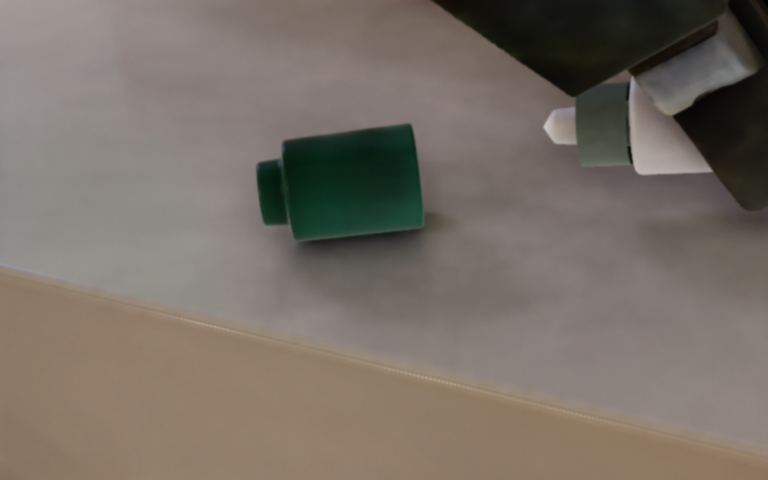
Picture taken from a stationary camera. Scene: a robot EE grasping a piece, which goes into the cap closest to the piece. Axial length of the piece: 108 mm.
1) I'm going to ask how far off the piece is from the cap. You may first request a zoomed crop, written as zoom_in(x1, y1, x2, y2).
zoom_in(340, 0, 700, 360)
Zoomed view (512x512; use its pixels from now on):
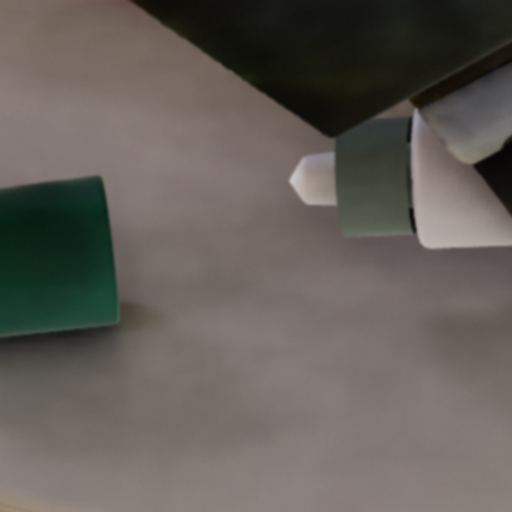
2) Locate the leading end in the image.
[289, 180]
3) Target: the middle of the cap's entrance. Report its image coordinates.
[110, 249]
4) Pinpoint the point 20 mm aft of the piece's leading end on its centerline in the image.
[452, 173]
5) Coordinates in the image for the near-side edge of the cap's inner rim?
[112, 249]
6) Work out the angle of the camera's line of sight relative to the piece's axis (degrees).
81°
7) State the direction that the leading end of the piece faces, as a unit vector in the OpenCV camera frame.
[-0.97, 0.03, 0.24]
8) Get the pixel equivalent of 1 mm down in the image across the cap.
8.1
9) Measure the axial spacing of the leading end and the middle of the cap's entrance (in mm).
23 mm
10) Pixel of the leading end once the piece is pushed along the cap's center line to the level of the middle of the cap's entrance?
[105, 203]
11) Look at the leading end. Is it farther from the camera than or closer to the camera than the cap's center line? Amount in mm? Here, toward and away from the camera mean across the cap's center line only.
Unclear from this view: probably between 8 mm closer and 15 mm farther. A closer look or another angle would help.
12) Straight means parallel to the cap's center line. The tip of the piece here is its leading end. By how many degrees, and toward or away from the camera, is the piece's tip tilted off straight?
14 degrees, away from the camera.
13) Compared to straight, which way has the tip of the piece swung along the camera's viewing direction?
Away from the camera
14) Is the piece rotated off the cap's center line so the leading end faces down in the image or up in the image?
up
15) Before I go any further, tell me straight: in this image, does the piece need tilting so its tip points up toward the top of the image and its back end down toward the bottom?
No
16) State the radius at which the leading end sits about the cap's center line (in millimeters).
6 mm
